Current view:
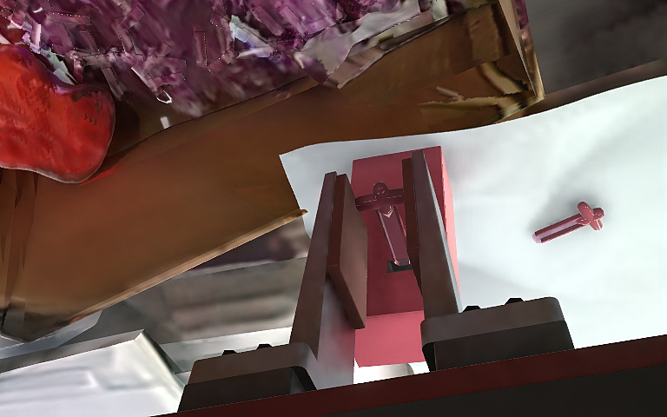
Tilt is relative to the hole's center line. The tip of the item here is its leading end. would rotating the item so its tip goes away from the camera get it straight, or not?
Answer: yes

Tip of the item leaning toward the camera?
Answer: Yes

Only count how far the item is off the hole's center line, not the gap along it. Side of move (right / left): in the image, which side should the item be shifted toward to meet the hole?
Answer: Left

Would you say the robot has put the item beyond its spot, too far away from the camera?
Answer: No
